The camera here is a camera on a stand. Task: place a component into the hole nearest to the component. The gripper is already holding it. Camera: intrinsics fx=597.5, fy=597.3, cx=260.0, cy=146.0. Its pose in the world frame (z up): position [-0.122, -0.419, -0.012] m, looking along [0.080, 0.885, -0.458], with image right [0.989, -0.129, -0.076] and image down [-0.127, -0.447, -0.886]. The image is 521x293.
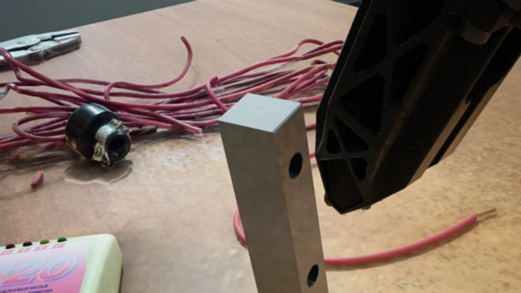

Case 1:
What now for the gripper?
Move the component 5.9 mm toward the top of the picture. Then slide it straight in.
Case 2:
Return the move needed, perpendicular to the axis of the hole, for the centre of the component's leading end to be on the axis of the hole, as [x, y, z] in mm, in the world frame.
[2.3, 2.6, 4.8]
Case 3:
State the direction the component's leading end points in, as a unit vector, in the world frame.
[-0.75, 0.66, -0.04]
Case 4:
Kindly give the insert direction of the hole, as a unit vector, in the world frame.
[-0.75, 0.66, 0.00]
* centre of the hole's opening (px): (295, 165)
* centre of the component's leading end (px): (326, 195)
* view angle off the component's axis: 64 deg
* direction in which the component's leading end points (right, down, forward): [-0.82, -0.17, 0.55]
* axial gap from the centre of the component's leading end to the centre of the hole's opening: 11.7 mm
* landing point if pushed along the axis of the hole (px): (290, 185)
